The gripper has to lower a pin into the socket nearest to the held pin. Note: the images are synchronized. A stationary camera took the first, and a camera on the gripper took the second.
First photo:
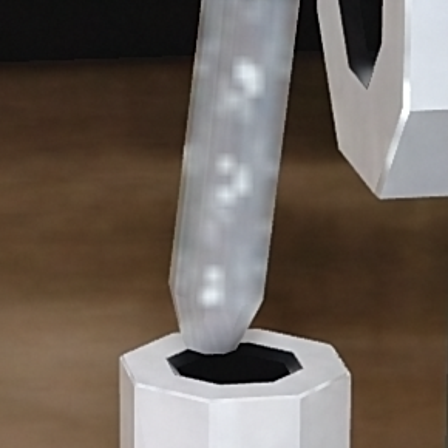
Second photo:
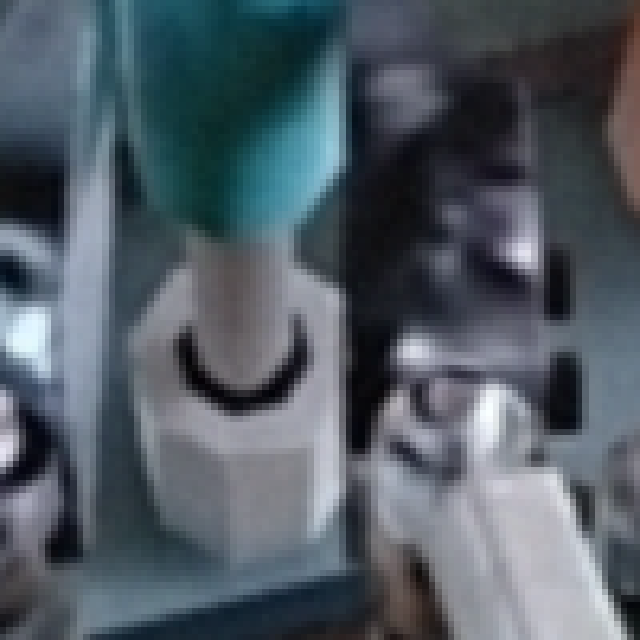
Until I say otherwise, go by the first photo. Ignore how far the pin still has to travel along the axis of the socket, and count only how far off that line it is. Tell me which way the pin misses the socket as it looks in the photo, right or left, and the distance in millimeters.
Left, 3 millimeters

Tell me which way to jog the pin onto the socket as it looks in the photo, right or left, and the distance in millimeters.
Right, 3 millimeters

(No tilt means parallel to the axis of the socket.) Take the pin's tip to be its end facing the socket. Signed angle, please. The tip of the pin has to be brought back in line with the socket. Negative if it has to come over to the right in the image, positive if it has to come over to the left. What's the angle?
-6°

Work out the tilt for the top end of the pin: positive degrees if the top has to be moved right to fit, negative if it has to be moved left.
-6°
